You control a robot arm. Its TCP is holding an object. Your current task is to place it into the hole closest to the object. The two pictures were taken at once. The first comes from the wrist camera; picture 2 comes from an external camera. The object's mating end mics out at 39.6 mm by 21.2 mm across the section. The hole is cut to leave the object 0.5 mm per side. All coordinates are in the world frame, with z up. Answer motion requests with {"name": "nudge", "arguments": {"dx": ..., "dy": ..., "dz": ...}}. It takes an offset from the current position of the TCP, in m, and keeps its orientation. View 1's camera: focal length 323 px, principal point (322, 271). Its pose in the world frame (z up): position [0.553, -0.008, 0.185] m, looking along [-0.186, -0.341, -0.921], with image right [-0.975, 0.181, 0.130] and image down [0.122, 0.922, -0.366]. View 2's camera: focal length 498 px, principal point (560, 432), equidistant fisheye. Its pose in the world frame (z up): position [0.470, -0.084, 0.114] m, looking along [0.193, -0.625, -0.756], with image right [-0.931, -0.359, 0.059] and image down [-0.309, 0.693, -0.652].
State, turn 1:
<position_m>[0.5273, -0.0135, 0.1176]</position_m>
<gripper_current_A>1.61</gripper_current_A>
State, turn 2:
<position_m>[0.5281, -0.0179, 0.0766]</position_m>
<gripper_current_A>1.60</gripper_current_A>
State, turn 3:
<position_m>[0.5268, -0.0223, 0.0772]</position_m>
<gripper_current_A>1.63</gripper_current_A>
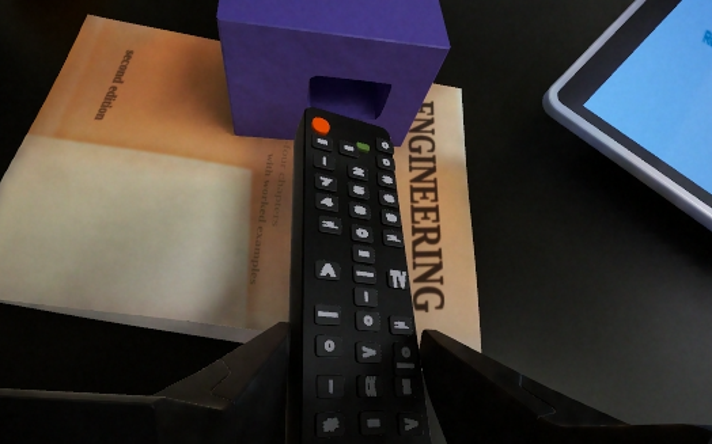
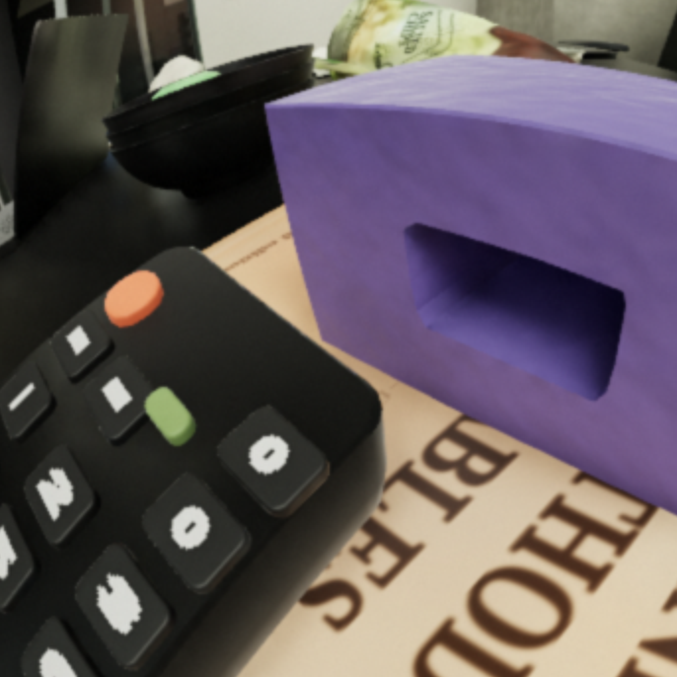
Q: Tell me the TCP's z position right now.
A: 0.0772 m
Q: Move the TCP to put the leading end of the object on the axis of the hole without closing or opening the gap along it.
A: {"name": "nudge", "arguments": {"dx": -0.0071, "dy": 0.0011, "dz": -0.0114}}
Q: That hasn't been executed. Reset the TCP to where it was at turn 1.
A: {"name": "nudge", "arguments": {"dx": 0.0005, "dy": 0.0088, "dz": 0.0404}}
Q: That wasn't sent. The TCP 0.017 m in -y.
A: {"name": "nudge", "arguments": {"dx": 0.0000, "dy": -0.0170, "dz": 0.0000}}
